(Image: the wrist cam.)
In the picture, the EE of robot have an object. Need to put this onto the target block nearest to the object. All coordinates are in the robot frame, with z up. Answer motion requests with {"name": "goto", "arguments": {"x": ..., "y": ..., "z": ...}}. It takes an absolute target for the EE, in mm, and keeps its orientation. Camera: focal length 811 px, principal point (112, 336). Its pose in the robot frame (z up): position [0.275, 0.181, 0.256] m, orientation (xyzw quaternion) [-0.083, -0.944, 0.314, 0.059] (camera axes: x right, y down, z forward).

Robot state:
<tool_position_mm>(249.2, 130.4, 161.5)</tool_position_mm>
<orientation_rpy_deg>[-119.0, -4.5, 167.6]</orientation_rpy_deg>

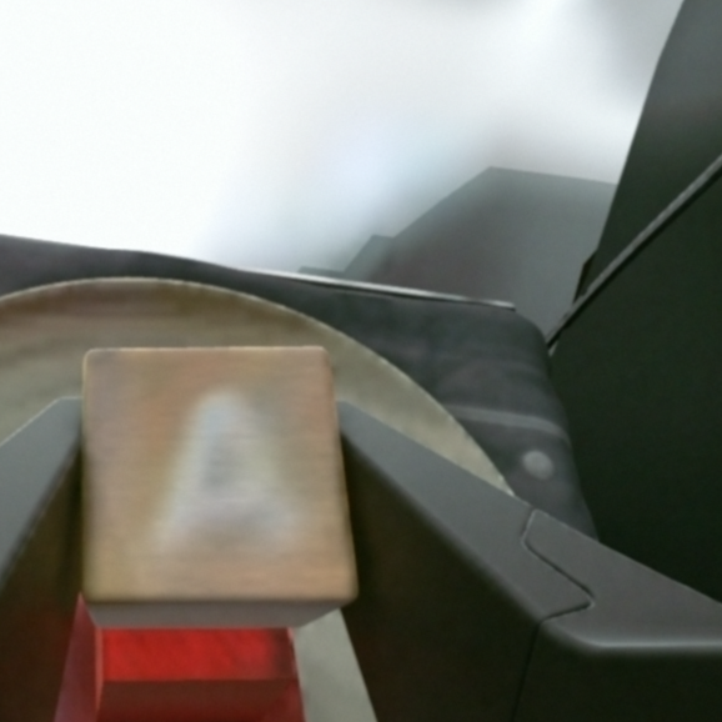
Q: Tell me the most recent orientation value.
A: [-119.0, -4.5, 167.6]
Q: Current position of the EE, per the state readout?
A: (249.2, 130.4, 161.5)
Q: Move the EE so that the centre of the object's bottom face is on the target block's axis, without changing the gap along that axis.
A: {"name": "goto", "arguments": {"x": 246.9, "y": 131.9, "z": 161.5}}
